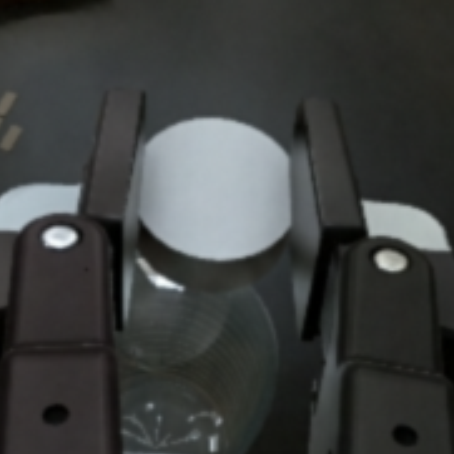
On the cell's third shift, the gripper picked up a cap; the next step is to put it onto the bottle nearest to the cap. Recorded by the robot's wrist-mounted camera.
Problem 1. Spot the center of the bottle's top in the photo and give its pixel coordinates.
[167, 292]
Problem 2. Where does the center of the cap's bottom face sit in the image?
[209, 221]
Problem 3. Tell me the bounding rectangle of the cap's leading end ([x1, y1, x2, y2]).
[130, 157, 288, 292]
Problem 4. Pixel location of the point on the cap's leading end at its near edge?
[202, 291]
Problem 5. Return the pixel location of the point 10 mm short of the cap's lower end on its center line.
[214, 191]
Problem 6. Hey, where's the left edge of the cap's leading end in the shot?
[130, 211]
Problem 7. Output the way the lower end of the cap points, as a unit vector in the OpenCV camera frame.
[-0.09, 0.53, 0.84]
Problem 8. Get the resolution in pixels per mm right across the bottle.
5.0
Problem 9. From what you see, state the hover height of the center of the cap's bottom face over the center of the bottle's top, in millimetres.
17.2
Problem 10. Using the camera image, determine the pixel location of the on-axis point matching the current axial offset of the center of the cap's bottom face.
[169, 260]
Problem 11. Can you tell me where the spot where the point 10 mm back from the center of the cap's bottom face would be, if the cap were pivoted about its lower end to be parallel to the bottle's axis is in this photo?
[213, 197]
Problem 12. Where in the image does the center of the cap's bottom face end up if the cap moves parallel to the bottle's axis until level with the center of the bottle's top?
[204, 256]
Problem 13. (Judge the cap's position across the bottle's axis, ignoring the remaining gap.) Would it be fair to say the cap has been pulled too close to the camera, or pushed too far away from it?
pushed
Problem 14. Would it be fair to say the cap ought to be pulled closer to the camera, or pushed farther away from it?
pulled
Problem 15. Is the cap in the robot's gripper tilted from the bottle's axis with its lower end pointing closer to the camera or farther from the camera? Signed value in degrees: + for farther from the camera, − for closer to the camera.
-7
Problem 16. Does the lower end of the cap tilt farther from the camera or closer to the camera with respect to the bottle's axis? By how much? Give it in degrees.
7° closer
